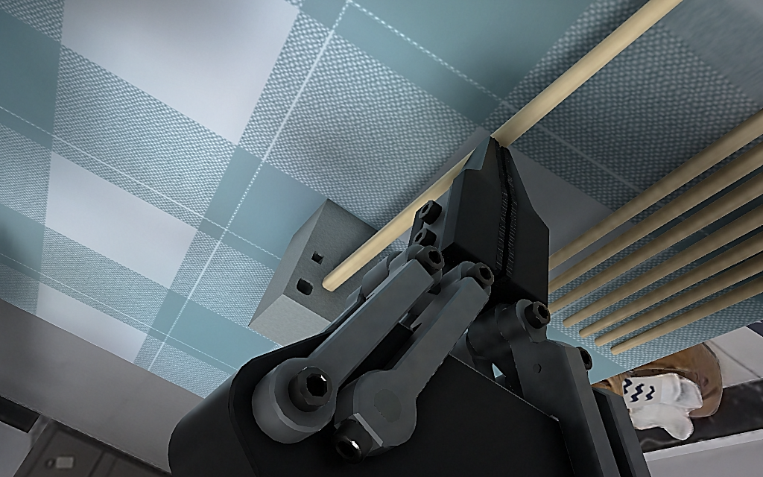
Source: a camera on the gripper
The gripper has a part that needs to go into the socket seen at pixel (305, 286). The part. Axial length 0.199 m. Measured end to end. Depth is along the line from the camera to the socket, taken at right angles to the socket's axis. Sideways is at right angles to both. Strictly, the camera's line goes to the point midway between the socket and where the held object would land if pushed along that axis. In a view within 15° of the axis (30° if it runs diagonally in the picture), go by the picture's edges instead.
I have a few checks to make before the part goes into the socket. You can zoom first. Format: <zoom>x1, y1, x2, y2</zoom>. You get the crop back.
<zoom>270, 240, 390, 360</zoom>
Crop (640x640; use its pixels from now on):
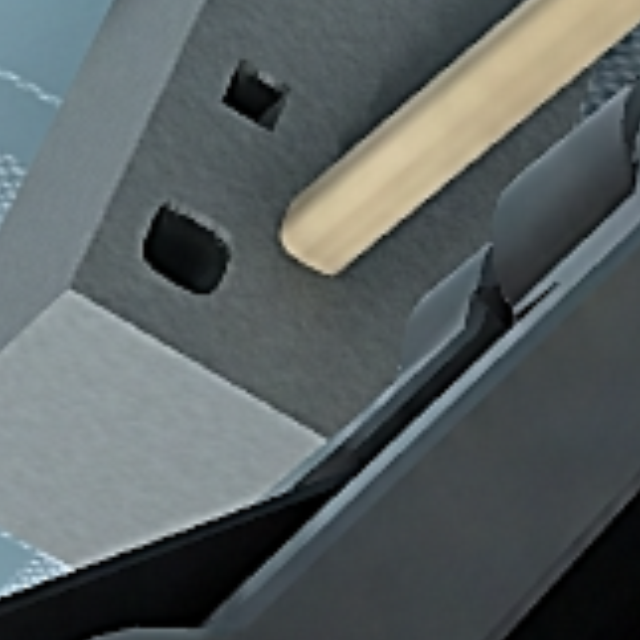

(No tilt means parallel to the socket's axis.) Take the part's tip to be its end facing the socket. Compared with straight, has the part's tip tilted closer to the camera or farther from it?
Closer to the camera.

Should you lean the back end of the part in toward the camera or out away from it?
toward

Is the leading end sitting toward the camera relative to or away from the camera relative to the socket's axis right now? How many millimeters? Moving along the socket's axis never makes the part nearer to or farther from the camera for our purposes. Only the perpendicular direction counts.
8.1 mm away

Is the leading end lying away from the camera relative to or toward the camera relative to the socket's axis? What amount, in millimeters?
8.1 mm away
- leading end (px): [312, 238]
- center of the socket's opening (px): [188, 247]
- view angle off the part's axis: 42 degrees
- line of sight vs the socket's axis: 35 degrees
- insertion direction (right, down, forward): [-0.52, 0.44, 0.73]
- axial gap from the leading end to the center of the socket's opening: 1.4 mm
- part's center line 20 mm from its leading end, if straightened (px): [441, 129]
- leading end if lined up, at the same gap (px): [196, 240]
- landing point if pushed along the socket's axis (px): [304, 245]
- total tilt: 6 degrees
